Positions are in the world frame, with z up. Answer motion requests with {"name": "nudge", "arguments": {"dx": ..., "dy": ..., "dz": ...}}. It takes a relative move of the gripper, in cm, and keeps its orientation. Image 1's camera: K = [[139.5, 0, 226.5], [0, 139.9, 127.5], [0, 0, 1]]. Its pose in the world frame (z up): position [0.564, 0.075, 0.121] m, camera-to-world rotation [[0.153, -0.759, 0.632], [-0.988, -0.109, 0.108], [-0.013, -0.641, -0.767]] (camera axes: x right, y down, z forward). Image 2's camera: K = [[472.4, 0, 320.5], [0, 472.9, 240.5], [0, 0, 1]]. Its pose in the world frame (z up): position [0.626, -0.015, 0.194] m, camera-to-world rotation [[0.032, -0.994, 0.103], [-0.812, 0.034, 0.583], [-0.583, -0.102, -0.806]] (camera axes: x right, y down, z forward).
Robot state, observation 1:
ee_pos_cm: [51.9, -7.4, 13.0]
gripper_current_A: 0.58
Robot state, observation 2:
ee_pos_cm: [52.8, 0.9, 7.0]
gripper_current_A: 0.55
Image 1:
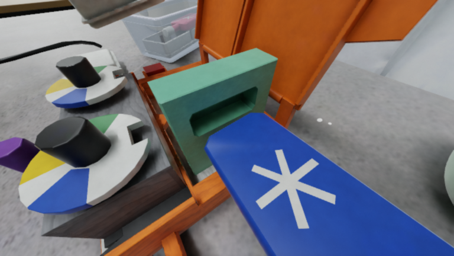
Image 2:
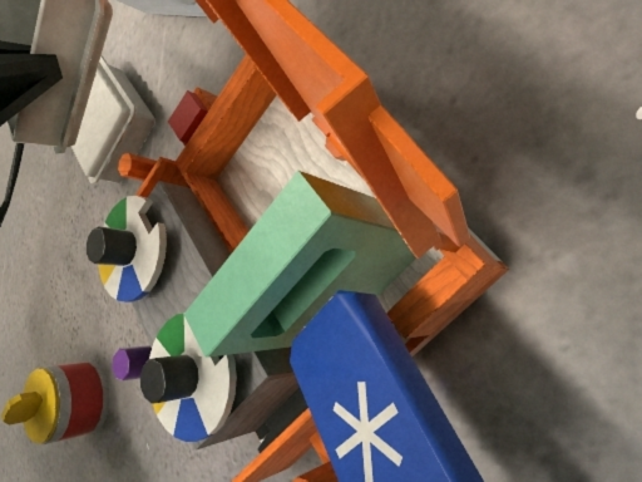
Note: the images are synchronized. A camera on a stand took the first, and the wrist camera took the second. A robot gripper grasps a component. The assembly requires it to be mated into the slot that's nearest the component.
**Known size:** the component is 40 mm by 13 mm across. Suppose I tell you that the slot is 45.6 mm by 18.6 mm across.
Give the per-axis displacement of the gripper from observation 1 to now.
[0.9, 8.3, -6.0]
